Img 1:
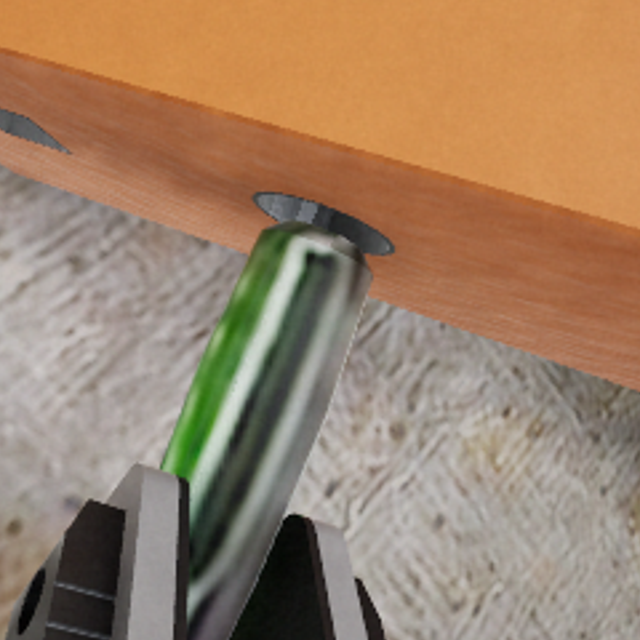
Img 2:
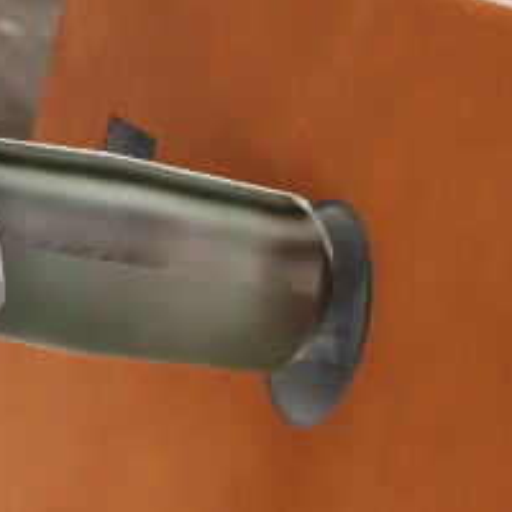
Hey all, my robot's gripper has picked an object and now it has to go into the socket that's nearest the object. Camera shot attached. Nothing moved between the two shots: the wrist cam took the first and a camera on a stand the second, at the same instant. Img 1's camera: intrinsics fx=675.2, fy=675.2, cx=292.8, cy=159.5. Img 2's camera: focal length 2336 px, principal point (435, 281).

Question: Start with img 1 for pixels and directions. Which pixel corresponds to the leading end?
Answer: (322, 237)

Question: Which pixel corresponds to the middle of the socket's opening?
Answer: (322, 225)

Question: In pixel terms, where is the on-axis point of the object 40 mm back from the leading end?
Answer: (222, 490)

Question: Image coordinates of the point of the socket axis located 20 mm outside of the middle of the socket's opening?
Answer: (278, 340)

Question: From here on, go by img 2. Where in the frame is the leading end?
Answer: (304, 288)

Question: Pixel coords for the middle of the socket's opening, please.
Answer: (314, 313)

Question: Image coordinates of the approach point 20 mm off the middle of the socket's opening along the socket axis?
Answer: (146, 286)

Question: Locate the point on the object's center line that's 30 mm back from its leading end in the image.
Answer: (40, 246)

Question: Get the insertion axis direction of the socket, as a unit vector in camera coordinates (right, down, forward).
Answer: [0.86, 0.15, 0.49]

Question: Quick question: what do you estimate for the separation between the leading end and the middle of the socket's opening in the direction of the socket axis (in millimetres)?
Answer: 2.7 mm

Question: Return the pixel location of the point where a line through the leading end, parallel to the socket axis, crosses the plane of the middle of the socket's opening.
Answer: (326, 292)

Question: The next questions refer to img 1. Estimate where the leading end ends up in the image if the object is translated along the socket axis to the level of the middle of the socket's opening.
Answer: (328, 222)

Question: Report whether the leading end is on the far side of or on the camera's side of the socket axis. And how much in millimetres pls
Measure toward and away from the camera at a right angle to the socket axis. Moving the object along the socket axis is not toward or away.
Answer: camera's side, 3.0 mm

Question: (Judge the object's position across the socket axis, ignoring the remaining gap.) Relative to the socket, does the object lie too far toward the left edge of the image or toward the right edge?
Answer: It lies too far toward the right edge.

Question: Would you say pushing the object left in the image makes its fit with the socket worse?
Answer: No

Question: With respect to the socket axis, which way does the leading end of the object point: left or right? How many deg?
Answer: right, 1°

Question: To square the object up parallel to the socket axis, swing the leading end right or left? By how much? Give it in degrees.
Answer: left, 1°

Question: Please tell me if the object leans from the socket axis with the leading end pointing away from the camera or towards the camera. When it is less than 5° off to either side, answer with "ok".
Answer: ok

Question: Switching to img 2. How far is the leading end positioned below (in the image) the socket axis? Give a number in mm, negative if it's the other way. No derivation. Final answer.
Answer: -2.4

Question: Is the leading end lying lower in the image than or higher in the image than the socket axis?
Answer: higher
